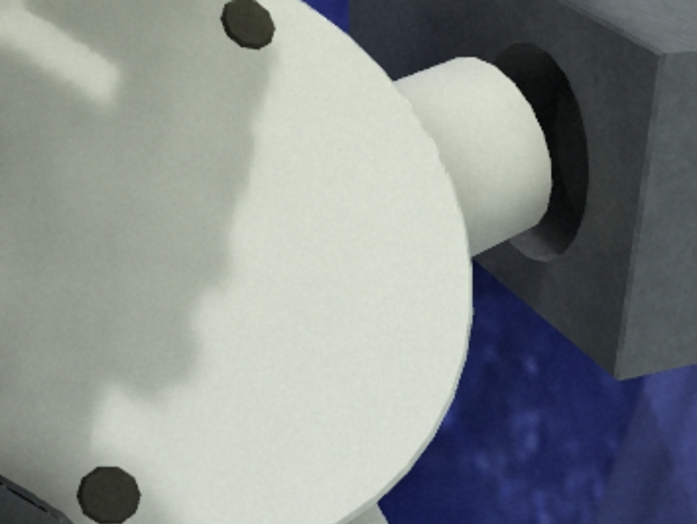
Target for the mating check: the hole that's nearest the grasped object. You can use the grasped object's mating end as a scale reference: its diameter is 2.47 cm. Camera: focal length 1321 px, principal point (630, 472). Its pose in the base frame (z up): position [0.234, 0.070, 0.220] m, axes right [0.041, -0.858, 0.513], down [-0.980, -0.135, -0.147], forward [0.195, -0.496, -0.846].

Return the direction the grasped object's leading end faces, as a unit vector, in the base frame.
[0.59, -0.81, -0.01]
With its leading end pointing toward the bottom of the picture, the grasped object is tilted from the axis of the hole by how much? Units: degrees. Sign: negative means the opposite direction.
-14
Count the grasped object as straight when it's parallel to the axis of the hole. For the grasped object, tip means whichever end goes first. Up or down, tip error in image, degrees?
Up 14°
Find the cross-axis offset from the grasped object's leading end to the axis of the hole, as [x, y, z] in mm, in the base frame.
[-1.8, -0.7, 0.4]
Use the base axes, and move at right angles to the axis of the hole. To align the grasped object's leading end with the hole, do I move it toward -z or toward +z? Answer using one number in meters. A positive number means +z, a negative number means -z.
0.0004
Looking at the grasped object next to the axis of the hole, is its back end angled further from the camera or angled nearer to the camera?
Nearer
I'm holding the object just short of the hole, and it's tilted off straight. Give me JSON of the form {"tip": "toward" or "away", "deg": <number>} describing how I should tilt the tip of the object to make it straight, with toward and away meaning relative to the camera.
{"tip": "toward", "deg": 5}
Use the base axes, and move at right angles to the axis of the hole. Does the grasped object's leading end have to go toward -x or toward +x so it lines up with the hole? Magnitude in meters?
-x, 0.0018 m
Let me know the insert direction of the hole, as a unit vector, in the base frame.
[0.35, -0.94, 0.00]
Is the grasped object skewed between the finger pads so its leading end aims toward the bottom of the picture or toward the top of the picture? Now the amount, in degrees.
Up, 44 deg
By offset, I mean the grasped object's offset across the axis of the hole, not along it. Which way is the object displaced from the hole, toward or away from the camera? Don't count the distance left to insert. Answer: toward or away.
away
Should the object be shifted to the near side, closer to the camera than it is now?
Yes
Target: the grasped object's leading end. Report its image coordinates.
(494, 144)
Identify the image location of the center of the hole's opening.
(529, 154)
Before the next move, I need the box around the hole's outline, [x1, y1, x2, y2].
[477, 42, 589, 261]
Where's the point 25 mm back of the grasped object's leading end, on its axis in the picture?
(345, 209)
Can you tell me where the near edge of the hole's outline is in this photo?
(588, 148)
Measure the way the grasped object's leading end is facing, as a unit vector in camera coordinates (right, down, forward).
[0.71, -0.47, 0.53]
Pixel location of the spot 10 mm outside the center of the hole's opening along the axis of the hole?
(467, 160)
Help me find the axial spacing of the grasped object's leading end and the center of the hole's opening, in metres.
0.0049 m
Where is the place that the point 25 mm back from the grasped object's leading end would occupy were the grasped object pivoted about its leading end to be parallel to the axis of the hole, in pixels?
(324, 161)
